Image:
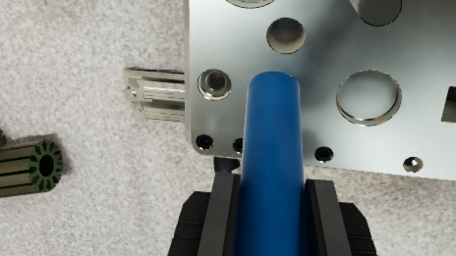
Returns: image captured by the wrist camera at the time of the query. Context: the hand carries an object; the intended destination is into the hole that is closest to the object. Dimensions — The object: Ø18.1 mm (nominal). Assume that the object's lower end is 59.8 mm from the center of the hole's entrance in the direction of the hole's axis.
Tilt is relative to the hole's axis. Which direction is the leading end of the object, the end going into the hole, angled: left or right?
left
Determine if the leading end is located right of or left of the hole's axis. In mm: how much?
3 mm left
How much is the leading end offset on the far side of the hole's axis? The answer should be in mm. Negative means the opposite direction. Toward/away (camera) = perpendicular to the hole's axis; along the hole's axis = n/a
0
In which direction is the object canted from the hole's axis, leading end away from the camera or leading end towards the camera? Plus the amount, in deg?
21.2° towards
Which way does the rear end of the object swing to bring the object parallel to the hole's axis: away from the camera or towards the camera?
towards
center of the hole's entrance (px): x=285, y=36
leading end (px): x=273, y=88
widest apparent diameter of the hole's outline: 38 px
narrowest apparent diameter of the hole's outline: 35 px
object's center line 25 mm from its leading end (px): x=272, y=148
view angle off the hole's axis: 18.3°
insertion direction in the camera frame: [0.13, -0.34, 0.93]
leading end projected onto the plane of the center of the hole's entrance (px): x=279, y=35
